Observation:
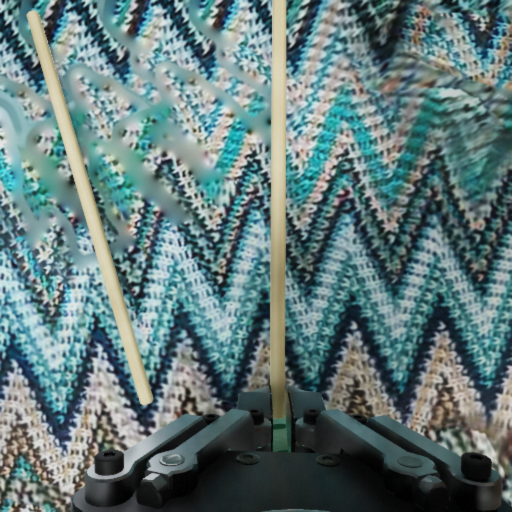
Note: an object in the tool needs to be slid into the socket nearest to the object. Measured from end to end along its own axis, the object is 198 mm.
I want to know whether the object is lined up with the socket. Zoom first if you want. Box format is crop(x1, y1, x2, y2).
crop(230, 330, 340, 440)
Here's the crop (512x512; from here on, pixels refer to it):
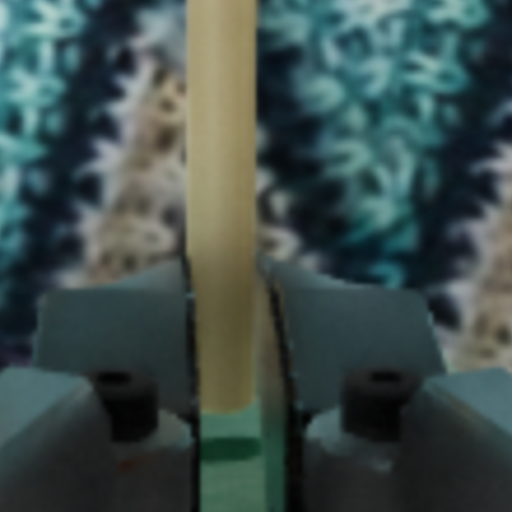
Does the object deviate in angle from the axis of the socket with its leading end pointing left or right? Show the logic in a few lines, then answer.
Leading end at (219, 409)
30 mm back along its center line: (221, 72)
If it were straight, that would be at (194, 75)
The difference has a component of 27.6 px right
At about 11.1 px/mm, that's 27.6 / 11.1 = 2.5 mm
Its tail end leans asin(2.5 / 30) = 5° that way, so its leading end points left
Answer: Left
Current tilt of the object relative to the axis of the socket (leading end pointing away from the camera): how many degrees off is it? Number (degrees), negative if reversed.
-3
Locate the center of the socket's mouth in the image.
(224, 449)
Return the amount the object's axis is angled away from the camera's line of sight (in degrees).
77°
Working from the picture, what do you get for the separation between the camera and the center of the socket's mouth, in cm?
23.8 cm
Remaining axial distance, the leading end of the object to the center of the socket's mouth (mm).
4.7 mm
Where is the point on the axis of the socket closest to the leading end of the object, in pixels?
(220, 398)
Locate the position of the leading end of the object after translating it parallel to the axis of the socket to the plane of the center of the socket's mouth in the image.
(223, 461)
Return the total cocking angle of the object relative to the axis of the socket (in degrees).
6°
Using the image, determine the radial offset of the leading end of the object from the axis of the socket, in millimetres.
3.2 mm
